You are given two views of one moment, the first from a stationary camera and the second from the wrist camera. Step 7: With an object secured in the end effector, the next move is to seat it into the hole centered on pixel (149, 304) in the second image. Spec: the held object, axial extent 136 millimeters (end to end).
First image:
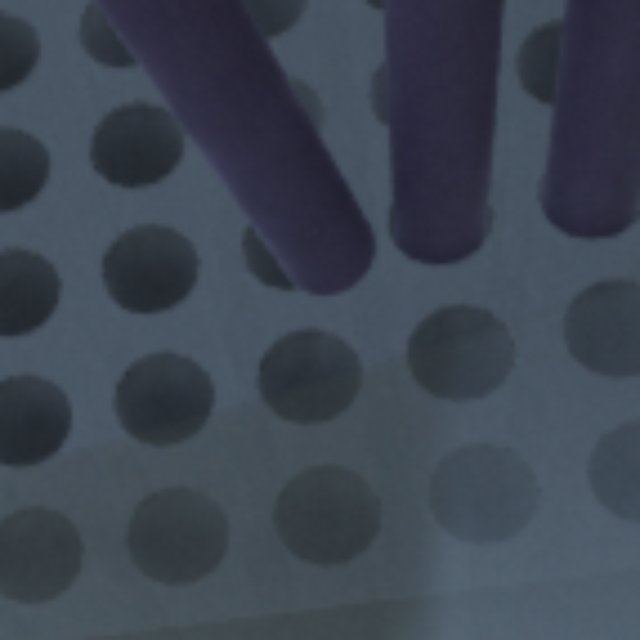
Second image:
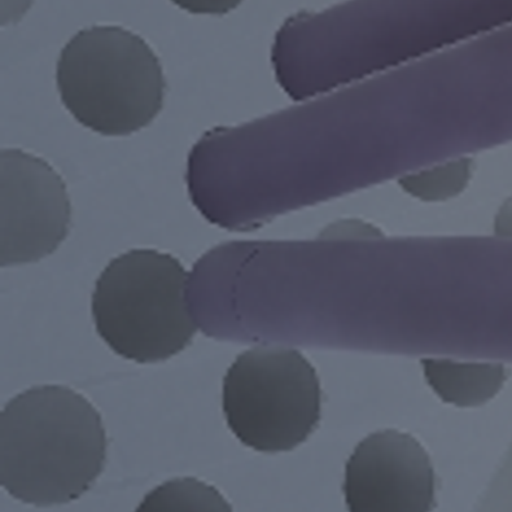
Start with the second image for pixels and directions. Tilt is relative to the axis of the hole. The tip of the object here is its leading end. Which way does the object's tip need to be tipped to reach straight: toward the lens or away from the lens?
Toward the lens, by 10°.
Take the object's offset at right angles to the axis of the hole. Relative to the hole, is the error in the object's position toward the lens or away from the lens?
Away from the lens
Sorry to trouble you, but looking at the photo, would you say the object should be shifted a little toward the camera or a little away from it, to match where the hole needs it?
toward
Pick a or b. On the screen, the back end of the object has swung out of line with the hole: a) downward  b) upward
a
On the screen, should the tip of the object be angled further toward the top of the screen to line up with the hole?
No
